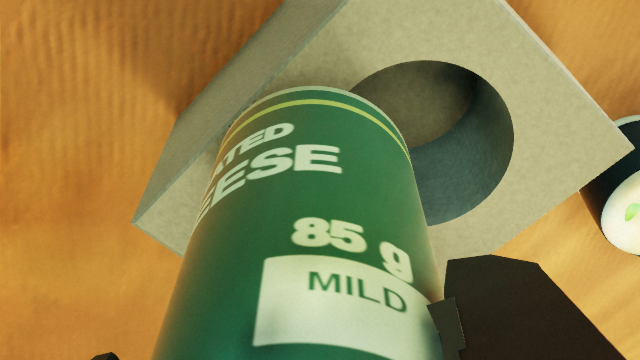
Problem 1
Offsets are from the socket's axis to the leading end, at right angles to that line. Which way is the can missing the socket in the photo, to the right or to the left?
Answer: It's missing it to the left.
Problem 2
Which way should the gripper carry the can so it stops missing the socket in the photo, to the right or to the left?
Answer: It should carry it to the right.
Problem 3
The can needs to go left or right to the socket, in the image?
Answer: Right
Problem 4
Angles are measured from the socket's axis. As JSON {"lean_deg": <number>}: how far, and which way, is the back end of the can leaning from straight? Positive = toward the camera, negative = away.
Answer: {"lean_deg": 3}
